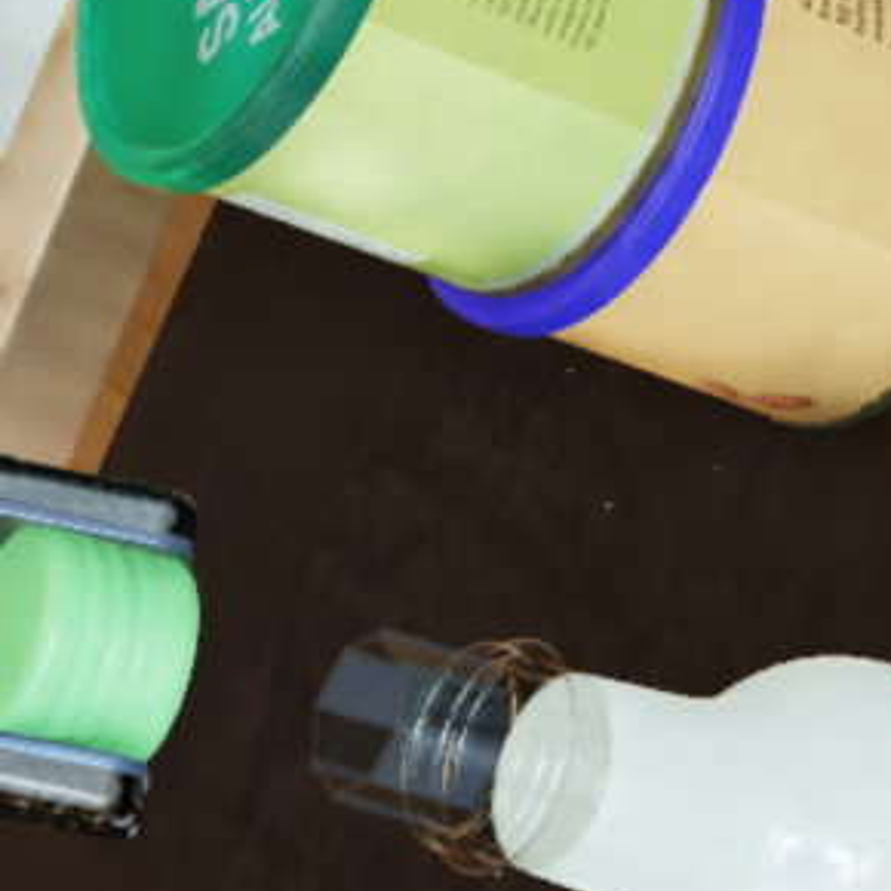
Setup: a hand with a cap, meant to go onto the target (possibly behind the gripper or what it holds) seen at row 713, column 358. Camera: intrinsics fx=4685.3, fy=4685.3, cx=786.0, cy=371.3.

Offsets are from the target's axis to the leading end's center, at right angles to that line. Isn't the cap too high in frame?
No
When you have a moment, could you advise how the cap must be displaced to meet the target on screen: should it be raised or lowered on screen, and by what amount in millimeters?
Raised, 2 mm
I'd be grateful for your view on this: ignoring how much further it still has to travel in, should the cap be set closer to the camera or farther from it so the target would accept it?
closer
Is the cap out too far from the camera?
Yes
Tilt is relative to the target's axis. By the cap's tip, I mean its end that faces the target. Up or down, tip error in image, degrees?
Up 2°
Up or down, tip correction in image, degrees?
Down 2°
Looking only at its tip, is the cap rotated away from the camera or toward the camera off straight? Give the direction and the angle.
Toward the camera, 6°
